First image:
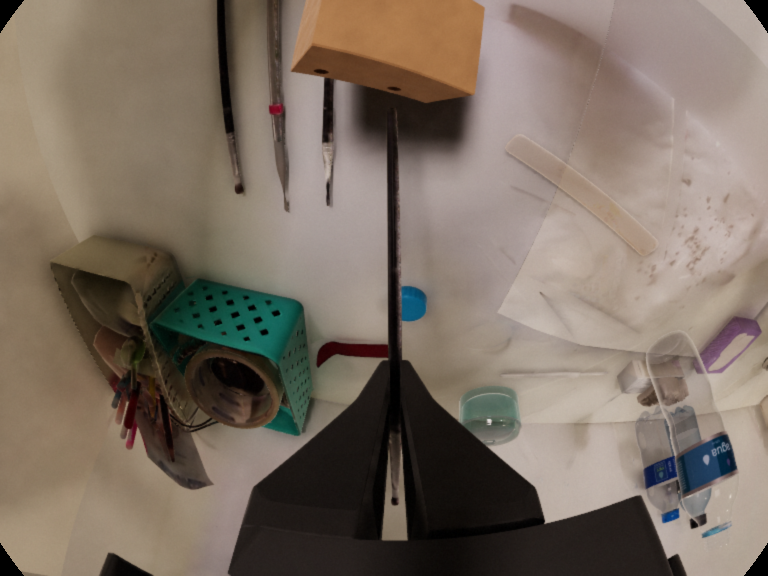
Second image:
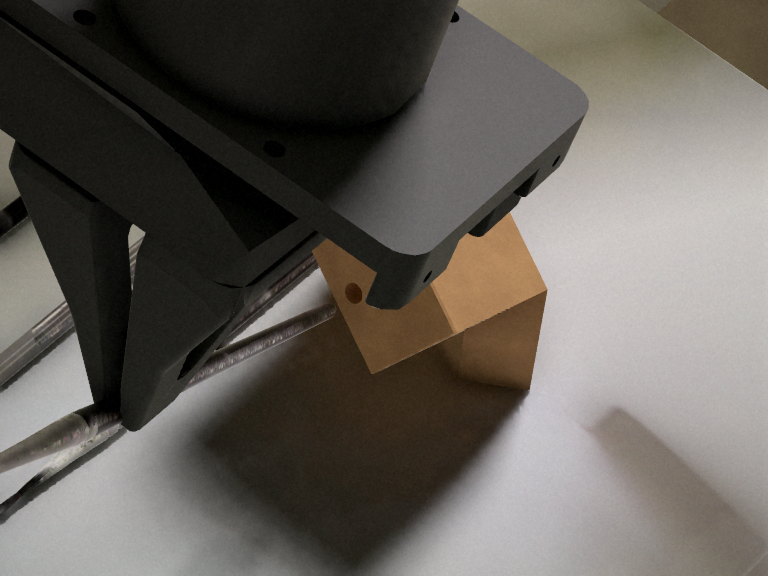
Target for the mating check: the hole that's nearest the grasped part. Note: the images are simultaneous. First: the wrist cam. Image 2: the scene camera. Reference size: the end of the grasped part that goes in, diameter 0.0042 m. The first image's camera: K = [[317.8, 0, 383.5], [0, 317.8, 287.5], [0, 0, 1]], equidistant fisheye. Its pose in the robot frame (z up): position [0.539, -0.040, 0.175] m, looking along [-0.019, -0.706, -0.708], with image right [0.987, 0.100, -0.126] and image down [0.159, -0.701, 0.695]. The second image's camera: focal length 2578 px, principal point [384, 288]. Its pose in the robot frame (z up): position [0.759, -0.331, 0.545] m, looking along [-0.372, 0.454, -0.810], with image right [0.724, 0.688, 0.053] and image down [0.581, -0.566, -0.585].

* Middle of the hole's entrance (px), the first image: [394, 88]
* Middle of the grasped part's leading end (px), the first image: [391, 107]
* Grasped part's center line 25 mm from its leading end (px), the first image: [392, 169]
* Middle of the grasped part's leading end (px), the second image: [331, 309]
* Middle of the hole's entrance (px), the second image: [353, 293]
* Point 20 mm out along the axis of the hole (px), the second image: [300, 316]
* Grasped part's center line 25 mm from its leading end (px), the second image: [288, 329]
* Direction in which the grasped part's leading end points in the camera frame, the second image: [0.37, -0.17, 0.91]
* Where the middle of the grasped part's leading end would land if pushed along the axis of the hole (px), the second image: [350, 300]
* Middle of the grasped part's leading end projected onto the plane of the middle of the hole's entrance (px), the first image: [394, 90]
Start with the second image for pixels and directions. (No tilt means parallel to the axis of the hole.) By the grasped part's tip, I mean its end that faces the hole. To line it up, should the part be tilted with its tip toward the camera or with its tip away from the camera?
Tilt it 17° with its tip toward the camera.
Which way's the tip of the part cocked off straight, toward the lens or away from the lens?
Away
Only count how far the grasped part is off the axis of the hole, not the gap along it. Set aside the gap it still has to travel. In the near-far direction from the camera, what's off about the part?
It's too far from the camera.
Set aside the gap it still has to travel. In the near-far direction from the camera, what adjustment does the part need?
Move it nearer the camera.
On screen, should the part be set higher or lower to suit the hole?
higher
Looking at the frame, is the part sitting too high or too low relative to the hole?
Too low
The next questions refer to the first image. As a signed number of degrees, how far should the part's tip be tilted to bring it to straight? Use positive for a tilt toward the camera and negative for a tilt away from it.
+14°
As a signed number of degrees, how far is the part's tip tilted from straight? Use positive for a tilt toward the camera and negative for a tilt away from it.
-14°
